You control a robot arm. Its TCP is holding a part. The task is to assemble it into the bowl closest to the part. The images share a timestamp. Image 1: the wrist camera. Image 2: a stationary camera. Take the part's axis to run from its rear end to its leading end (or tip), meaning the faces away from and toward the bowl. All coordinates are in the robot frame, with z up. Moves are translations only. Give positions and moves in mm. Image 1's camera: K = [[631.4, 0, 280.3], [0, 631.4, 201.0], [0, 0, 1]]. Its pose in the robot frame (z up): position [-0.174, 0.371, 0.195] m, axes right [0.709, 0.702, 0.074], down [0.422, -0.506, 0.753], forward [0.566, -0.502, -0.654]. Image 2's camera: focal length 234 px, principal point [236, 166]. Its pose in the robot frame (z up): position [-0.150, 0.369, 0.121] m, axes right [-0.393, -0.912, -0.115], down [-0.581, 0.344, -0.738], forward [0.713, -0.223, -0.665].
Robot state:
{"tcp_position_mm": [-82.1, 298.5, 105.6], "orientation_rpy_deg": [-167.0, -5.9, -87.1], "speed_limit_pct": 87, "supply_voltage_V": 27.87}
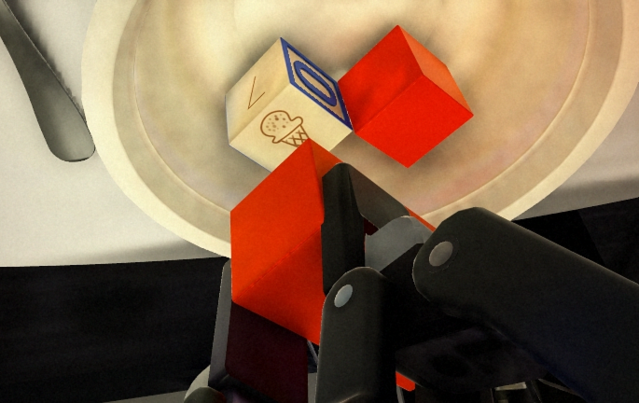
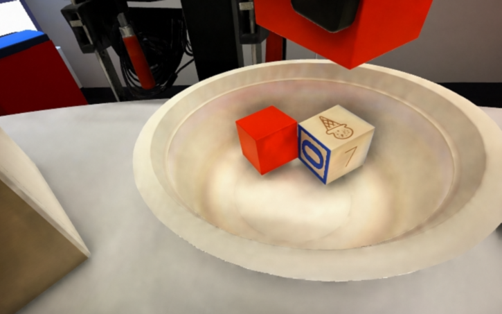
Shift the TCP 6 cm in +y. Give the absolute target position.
[-82.1, 358.5, 105.6]
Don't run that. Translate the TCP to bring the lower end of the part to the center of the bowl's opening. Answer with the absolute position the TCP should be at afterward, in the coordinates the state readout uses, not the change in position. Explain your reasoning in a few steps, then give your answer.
Now at [-82.1, 298.5, 105.6]
Move by [-0.1, 11.7, -34.2]
x: -82.1 - 0.1 = -82.2
y: 298.5 + 11.7 = 310.2
z: 105.6 - 34.2 = 71.4
So: [-82.2, 310.2, 71.4]
